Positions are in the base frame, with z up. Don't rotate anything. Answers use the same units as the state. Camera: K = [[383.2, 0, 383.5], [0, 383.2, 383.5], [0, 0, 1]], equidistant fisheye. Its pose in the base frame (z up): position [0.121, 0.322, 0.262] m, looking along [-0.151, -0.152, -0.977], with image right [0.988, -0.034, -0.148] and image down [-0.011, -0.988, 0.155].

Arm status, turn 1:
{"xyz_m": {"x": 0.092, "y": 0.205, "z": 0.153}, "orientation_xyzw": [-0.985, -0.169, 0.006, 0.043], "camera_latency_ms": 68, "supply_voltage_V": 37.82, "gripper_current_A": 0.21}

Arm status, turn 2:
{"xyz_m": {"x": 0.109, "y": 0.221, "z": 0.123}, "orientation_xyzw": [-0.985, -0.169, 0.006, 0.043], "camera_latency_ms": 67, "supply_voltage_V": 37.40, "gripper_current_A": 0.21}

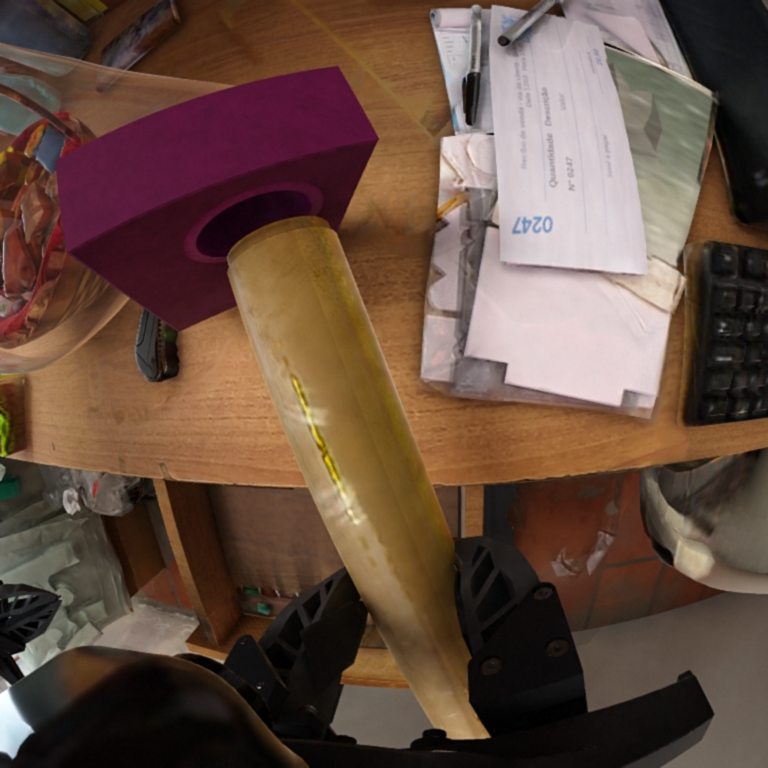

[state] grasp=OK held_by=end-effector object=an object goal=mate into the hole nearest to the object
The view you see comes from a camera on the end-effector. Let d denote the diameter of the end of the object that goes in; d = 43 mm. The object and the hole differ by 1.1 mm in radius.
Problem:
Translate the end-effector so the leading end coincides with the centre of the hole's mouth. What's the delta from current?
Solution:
{"x": -0.006, "y": 0.006, "z": 0.007}
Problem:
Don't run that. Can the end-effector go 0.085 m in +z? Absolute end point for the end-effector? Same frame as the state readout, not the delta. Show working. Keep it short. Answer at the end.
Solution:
Now at {"x": 0.109, "y": 0.221, "z": 0.123}
Move by {"x": 0.000, "y": 0.000, "z": 0.085}
x: 0.109 + 0.000 = 0.109
y: 0.221 + 0.000 = 0.221
z: 0.123 + 0.085 = 0.208
Answer: {"x": 0.109, "y": 0.221, "z": 0.208}
